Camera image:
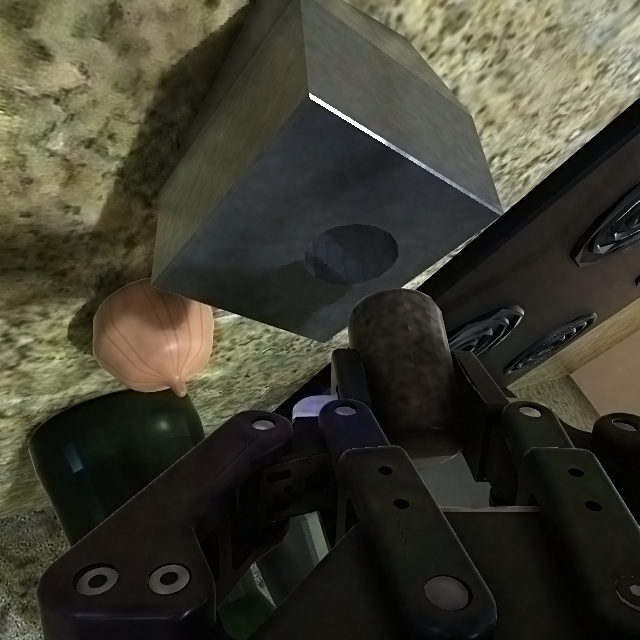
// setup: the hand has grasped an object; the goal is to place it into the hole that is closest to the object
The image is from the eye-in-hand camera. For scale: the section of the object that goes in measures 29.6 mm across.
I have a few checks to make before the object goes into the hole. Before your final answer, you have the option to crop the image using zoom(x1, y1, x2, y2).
zoom(230, 130, 580, 480)
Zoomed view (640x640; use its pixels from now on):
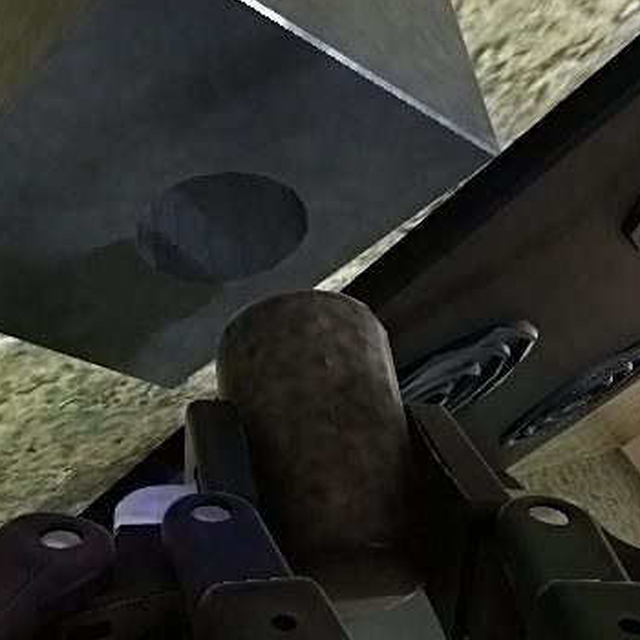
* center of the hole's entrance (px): (221, 231)
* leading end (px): (297, 331)
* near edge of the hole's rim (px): (210, 172)
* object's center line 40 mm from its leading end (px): (327, 544)
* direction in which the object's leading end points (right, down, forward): [-0.04, -0.82, 0.57]

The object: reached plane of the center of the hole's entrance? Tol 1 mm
no
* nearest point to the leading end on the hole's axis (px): (234, 336)
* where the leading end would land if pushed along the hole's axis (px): (280, 227)

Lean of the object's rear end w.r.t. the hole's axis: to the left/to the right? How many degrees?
left, 1.2°

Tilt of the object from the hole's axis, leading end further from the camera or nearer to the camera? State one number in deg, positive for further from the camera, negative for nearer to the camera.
2.4

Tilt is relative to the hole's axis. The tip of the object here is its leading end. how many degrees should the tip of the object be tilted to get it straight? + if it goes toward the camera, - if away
+2.4°
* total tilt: 2.7°
